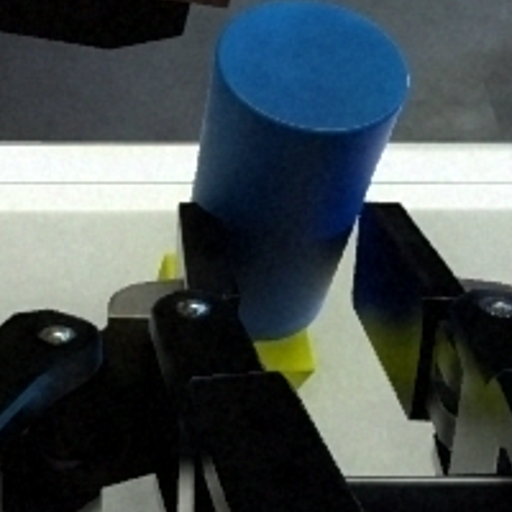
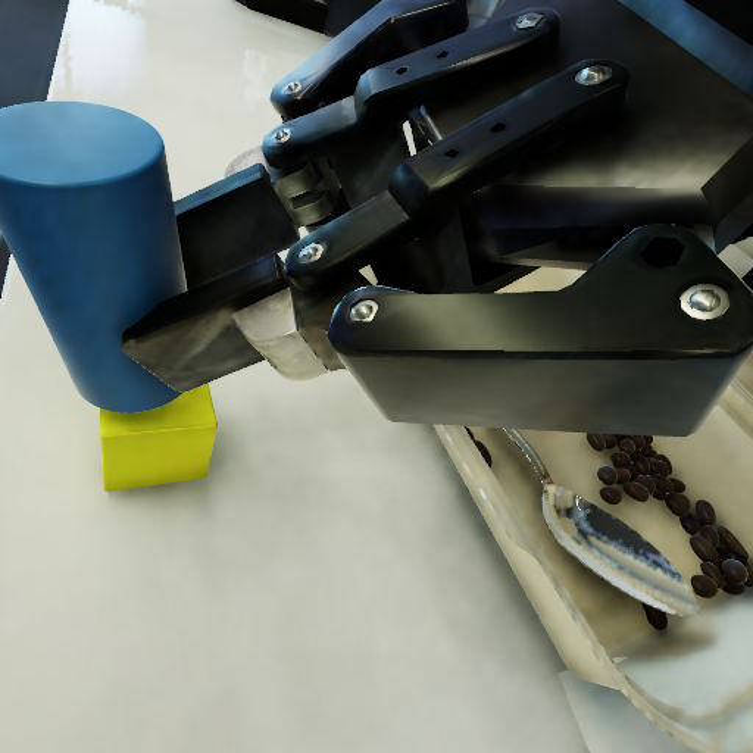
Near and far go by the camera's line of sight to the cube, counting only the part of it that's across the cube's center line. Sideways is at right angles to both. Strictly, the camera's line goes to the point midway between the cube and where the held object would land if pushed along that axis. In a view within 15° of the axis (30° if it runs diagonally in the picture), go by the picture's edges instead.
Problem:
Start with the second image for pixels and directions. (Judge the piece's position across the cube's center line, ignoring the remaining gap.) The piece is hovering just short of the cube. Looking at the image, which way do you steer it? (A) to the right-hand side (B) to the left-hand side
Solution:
A

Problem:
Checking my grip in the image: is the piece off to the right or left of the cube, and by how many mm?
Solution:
Left, 4.7 mm

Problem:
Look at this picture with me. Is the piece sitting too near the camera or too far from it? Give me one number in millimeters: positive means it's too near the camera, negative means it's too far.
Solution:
-1.9 mm

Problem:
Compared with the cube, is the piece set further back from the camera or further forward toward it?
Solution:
Further back

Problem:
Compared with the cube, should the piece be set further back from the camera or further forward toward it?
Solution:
Further forward

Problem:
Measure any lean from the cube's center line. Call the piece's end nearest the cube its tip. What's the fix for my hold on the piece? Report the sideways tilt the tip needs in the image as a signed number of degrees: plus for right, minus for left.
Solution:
-10°

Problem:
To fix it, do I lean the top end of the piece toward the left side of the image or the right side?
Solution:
Right side

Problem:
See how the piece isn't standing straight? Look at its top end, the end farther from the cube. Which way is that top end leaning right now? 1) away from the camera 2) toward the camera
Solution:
2
